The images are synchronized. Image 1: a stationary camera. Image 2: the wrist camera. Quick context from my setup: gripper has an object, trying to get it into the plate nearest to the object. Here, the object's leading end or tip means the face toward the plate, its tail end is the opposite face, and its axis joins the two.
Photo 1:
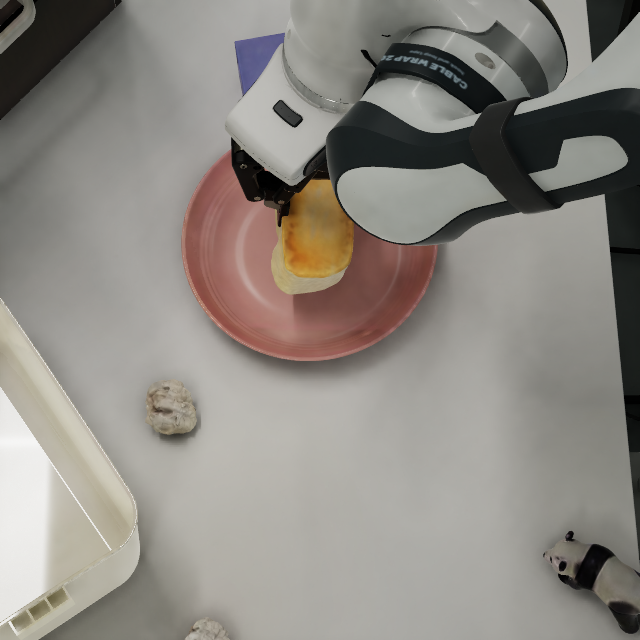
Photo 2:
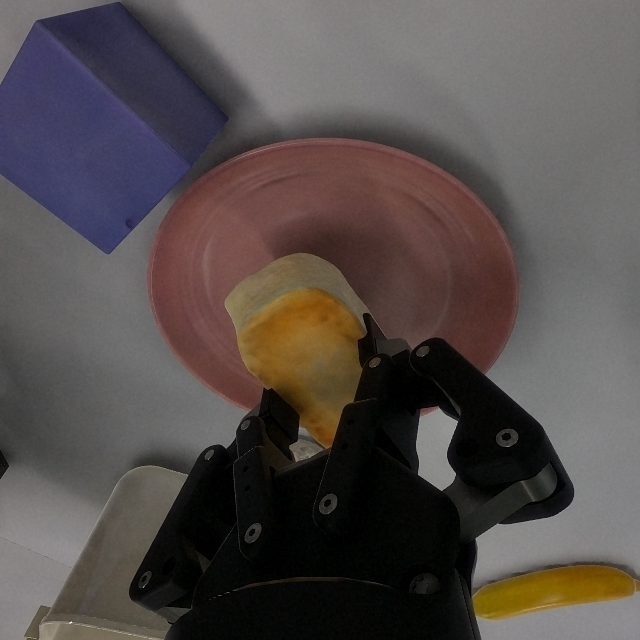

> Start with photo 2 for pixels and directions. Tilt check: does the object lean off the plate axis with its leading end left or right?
Left
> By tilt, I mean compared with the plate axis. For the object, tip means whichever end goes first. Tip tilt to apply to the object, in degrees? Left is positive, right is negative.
-8°
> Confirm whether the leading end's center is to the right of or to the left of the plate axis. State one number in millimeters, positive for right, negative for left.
0
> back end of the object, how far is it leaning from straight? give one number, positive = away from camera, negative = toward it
-6°
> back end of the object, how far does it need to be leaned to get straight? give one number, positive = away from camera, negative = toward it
+6°
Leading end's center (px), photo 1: (308, 229)
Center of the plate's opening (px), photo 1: (309, 239)
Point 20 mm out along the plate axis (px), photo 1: (308, 229)
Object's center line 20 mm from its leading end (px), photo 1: (312, 219)
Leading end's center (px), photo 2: (325, 342)
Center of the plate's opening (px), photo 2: (328, 323)
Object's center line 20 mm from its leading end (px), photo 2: (329, 368)
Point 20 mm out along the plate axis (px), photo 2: (326, 349)
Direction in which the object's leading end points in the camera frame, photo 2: [-0.07, -0.57, 0.82]
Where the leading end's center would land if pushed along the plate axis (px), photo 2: (327, 322)
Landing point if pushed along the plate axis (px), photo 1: (309, 237)
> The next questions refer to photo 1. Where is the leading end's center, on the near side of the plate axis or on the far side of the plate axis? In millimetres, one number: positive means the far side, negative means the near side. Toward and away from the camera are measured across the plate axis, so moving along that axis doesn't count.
1
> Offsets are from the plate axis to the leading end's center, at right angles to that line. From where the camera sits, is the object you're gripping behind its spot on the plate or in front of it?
Behind
